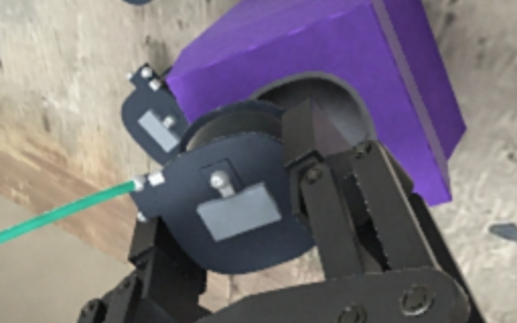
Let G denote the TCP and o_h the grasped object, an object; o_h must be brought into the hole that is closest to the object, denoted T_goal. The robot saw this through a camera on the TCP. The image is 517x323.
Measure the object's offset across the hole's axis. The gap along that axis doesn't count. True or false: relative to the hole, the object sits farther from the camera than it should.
False
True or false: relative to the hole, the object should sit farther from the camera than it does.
True
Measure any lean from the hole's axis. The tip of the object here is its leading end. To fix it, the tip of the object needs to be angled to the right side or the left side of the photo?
It needs to be angled to the right side.
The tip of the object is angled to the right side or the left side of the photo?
It is angled to the left side.
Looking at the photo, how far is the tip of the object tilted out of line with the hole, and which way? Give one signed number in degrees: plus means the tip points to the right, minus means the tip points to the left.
-4°
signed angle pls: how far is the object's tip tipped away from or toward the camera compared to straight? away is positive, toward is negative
+2°
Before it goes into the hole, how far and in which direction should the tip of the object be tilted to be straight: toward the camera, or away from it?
2° toward the camera
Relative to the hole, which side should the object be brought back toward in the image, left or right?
Right
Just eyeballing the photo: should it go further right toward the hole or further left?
It should go further right.
